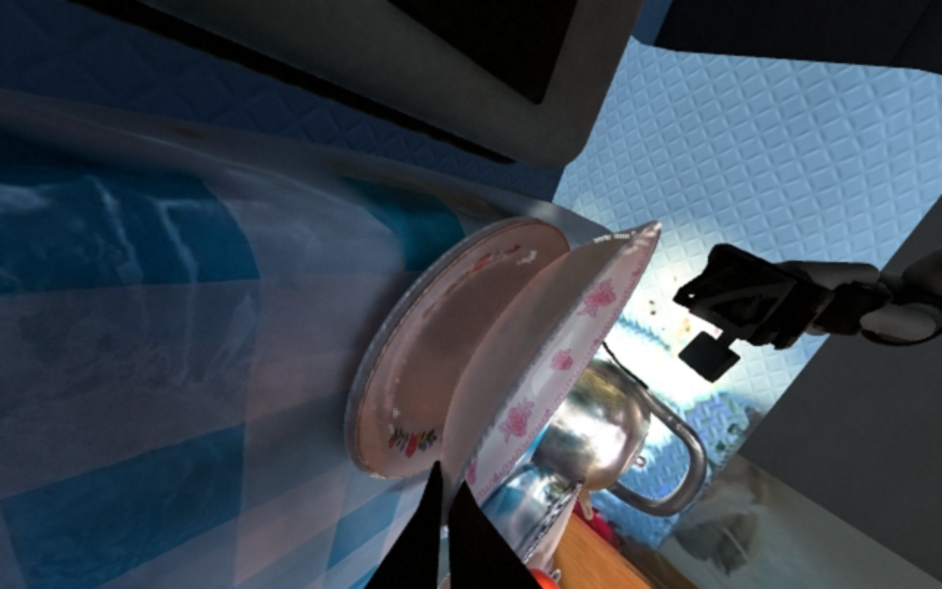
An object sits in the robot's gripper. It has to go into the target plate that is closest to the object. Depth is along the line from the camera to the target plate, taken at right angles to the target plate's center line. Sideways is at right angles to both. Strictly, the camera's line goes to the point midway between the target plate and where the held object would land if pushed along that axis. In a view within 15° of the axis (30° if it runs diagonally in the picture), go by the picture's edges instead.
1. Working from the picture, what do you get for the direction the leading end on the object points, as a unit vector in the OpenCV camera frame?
[-0.74, -0.51, 0.44]
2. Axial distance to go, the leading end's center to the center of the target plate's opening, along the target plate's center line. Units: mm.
10 mm
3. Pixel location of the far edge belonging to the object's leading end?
(526, 355)
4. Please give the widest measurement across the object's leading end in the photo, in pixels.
179
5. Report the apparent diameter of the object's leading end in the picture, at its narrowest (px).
51
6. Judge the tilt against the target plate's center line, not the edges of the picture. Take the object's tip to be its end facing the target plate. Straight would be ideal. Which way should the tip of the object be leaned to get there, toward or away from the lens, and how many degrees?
Away from the lens, 7°
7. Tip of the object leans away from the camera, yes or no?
No
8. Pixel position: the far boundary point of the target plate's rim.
(520, 382)
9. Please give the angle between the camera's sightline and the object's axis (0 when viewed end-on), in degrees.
74
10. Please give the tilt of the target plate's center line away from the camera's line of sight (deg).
66
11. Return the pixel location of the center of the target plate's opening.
(485, 361)
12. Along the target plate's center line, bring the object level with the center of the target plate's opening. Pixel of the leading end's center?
(499, 332)
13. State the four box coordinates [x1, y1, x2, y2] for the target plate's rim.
[365, 236, 562, 473]
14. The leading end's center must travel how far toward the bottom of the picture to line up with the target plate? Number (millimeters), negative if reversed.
19
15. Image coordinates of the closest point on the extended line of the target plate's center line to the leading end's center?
(497, 371)
